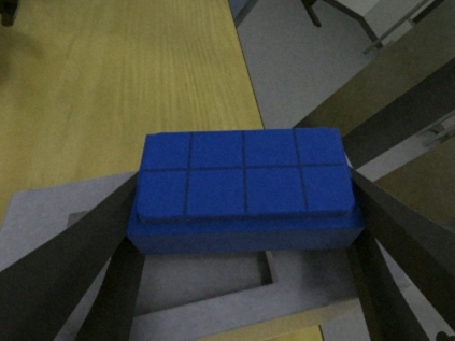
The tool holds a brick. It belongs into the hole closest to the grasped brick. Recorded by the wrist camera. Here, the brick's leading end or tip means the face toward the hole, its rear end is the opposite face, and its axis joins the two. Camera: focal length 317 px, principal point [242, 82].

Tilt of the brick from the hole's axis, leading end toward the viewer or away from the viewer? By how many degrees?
4 deg away

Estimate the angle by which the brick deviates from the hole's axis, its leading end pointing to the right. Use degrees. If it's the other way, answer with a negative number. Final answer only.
1

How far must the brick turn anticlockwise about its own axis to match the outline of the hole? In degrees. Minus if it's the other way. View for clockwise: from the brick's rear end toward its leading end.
10

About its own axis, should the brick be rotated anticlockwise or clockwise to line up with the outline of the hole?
Anticlockwise

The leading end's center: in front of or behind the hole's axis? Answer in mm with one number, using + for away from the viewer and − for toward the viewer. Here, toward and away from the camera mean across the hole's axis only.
2.7

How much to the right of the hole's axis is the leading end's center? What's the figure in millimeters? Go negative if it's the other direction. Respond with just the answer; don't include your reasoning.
28.8

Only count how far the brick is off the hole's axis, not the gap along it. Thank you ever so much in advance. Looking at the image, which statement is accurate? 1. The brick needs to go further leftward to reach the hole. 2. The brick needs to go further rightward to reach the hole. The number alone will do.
1
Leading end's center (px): [244, 201]
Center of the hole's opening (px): [165, 245]
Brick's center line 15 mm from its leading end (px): [244, 181]
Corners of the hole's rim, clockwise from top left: [69, 213], [252, 178], [278, 282], [44, 338]
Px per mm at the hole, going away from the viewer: 3.0
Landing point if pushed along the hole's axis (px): [244, 213]
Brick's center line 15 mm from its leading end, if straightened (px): [244, 178]
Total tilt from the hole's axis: 4 deg
